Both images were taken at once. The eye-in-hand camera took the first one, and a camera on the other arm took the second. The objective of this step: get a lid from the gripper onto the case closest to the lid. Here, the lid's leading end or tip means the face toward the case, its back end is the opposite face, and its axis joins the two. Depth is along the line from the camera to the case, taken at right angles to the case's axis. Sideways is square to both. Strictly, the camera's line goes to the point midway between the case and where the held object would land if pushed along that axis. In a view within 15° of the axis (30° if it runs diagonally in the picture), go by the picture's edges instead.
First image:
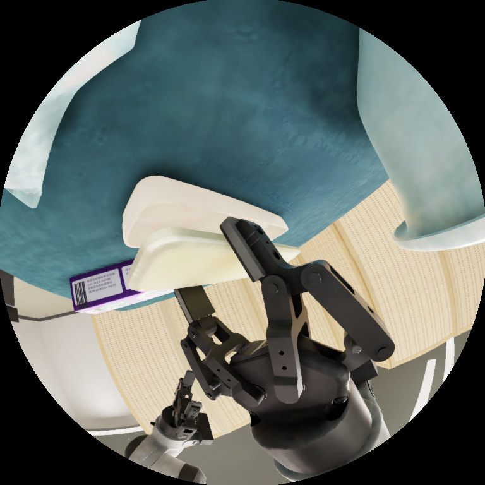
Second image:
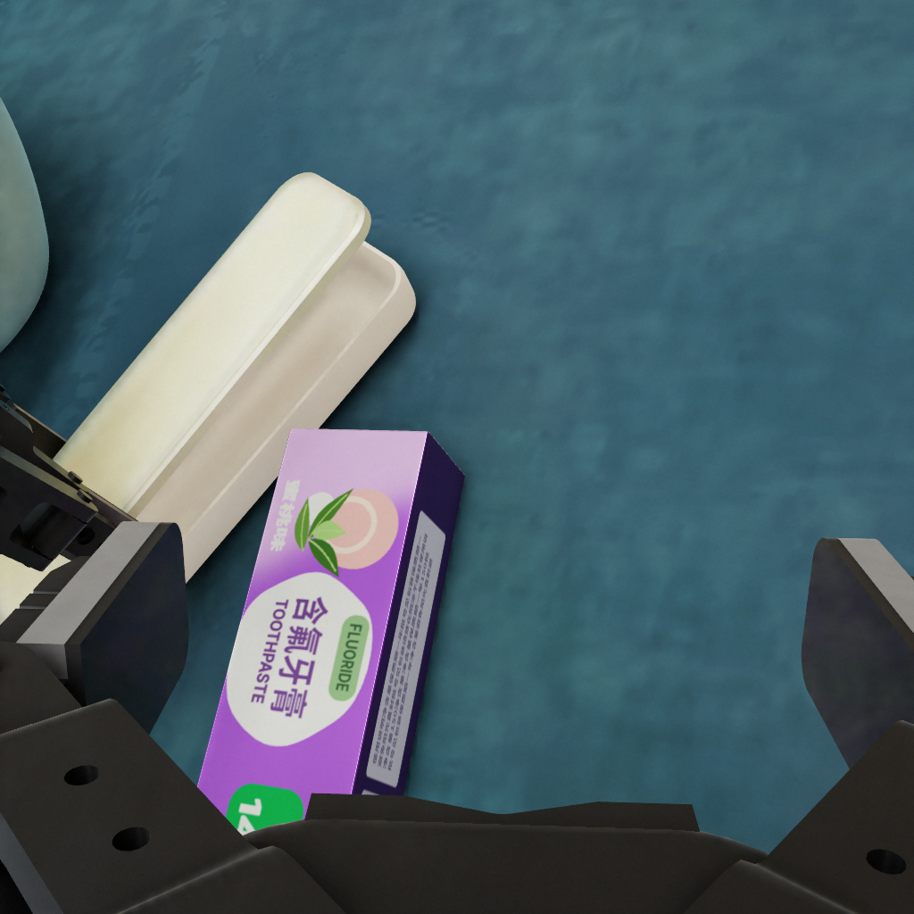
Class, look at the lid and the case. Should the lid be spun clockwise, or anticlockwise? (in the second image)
anticlockwise
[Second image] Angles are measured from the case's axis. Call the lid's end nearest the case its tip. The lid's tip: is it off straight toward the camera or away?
Toward, by 8°.
